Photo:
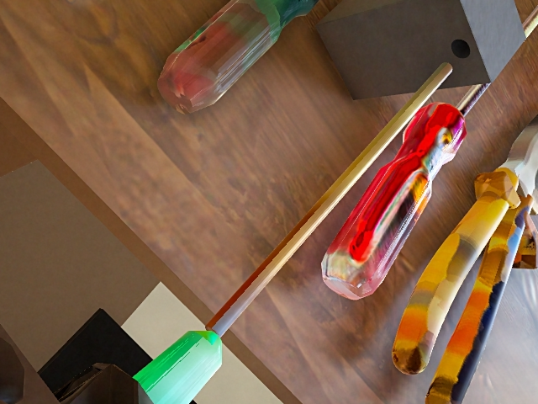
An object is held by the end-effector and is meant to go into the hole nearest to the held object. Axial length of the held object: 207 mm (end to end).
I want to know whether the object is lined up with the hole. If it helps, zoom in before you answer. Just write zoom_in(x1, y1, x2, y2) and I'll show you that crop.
zoom_in(400, 20, 500, 120)
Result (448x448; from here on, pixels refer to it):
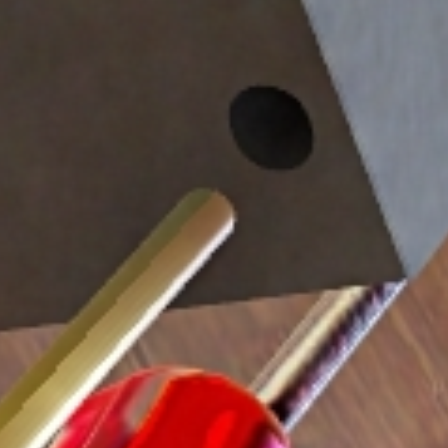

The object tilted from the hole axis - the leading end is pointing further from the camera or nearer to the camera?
further

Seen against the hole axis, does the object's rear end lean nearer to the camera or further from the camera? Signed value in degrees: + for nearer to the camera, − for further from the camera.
7.2

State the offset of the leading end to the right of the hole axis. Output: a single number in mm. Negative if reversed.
0.5
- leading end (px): [209, 212]
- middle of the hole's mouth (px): [271, 128]
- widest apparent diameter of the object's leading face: 58 px
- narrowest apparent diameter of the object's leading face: 49 px
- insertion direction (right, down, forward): [0.61, -0.66, 0.45]
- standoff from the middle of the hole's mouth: 11.2 mm
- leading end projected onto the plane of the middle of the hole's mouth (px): [274, 135]
